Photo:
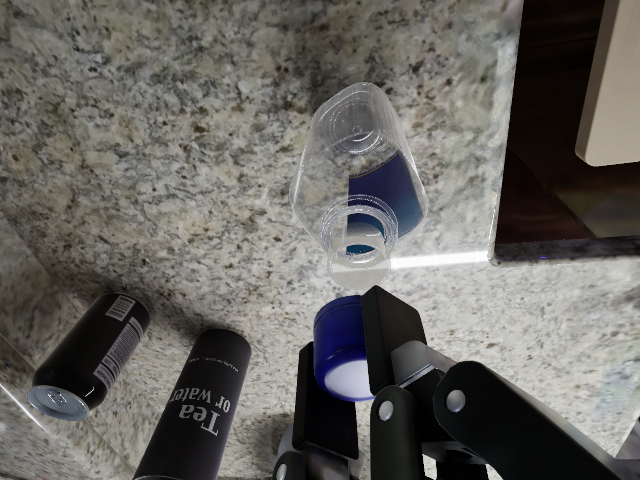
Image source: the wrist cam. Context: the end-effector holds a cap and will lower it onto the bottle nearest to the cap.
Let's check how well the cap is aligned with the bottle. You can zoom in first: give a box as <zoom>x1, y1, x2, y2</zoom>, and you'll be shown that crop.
<zoom>240, 210, 460, 430</zoom>
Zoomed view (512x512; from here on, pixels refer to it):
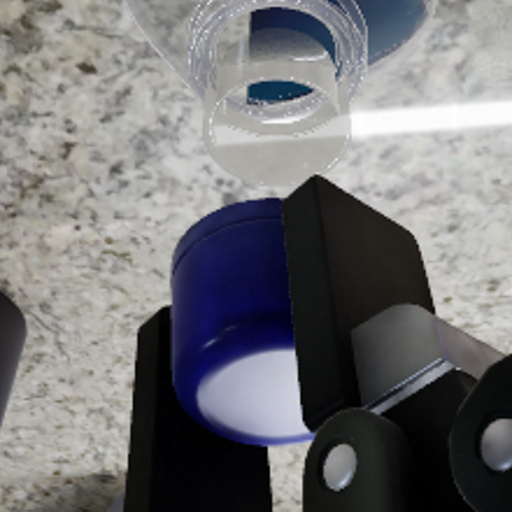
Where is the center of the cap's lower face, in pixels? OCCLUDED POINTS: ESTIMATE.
[266, 265]
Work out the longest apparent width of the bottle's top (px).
150 px
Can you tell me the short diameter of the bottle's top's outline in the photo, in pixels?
116 px
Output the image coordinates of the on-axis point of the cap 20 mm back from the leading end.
[278, 374]
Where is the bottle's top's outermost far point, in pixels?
[276, 187]
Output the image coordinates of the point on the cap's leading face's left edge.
[170, 270]
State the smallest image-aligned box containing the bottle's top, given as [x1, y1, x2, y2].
[201, 71, 351, 187]
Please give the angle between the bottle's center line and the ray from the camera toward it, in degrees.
39 degrees
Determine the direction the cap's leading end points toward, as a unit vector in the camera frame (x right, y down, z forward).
[-0.01, -0.58, 0.82]
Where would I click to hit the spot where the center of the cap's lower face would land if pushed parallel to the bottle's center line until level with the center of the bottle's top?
[266, 190]
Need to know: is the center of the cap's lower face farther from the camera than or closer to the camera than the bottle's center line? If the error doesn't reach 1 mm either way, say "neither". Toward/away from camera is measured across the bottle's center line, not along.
Farther
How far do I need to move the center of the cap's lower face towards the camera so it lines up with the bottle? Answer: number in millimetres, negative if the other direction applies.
13.4
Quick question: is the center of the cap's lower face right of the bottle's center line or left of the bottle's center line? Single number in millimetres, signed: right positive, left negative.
-1.8
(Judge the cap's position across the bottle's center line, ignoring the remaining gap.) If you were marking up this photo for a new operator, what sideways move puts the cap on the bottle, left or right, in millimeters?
Right, 1.8 mm
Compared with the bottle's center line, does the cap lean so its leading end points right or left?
Left
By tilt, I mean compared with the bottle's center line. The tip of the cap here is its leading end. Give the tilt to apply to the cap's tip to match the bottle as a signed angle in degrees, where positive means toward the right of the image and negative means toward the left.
+5°
